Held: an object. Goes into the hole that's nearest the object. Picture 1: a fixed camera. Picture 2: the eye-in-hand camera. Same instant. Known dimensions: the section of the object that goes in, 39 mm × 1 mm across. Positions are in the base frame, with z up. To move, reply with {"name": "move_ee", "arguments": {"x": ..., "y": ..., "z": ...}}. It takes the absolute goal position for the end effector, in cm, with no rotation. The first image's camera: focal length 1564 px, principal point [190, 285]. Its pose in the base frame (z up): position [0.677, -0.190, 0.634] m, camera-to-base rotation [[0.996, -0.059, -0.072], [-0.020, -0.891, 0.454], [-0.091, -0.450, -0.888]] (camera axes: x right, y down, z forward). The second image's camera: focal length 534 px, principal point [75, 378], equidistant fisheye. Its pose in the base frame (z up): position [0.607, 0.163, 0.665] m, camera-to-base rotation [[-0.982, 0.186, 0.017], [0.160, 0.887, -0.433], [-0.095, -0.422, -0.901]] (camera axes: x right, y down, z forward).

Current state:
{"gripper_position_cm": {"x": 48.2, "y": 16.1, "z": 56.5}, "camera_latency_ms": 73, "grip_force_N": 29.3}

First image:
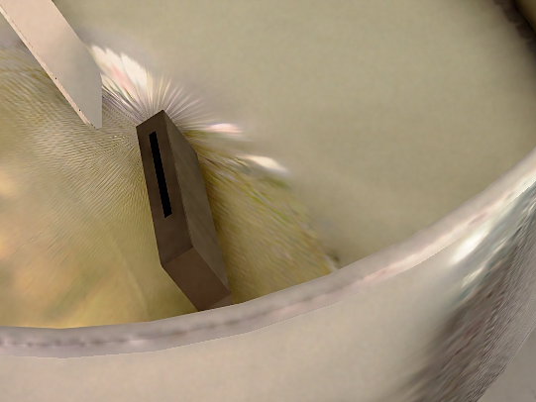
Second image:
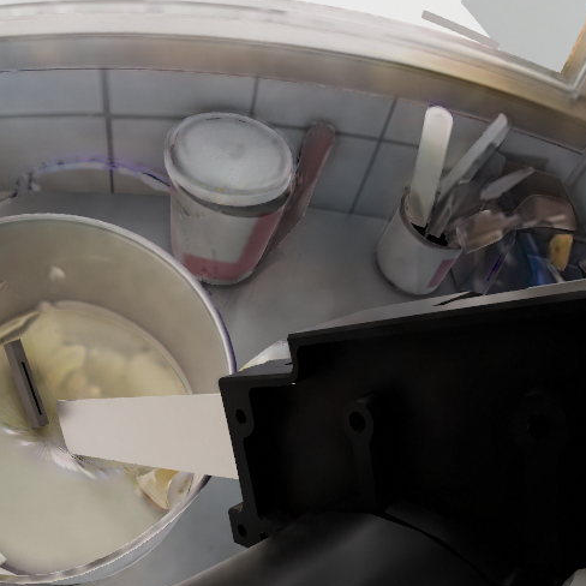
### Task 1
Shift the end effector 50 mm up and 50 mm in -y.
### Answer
{"name": "move_ee", "arguments": {"x": 48.2, "y": 11.1, "z": 61.5}}

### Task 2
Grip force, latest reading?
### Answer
29.3 N
